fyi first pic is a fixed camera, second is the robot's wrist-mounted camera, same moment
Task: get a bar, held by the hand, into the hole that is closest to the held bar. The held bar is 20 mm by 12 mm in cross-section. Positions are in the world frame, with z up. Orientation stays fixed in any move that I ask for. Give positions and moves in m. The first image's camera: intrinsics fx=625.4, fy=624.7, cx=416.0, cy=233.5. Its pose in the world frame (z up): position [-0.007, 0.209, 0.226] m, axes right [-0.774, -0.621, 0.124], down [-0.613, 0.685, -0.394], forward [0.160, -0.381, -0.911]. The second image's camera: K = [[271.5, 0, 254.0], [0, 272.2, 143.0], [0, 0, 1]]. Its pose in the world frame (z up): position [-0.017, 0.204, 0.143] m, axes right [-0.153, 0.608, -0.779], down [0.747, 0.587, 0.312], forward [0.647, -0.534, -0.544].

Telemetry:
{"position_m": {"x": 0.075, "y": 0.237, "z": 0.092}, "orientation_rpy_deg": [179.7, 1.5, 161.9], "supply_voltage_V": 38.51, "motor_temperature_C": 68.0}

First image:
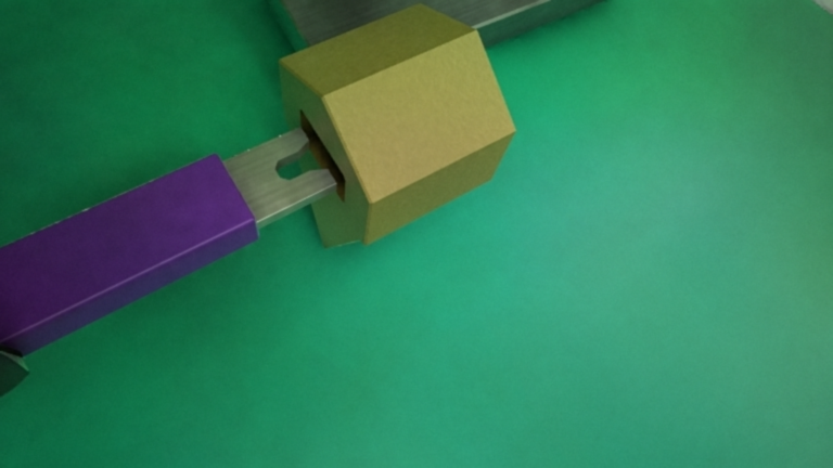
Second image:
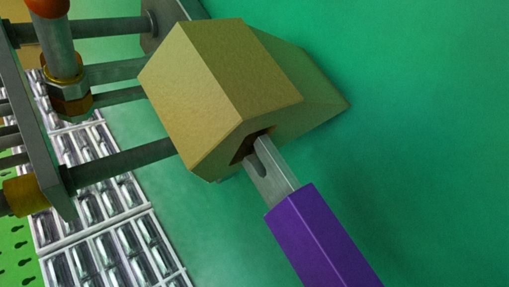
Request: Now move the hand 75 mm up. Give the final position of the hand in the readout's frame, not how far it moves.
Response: {"x": 0.075, "y": 0.237, "z": 0.167}

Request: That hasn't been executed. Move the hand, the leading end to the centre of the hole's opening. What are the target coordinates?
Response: {"x": 0.075, "y": 0.236, "z": 0.092}
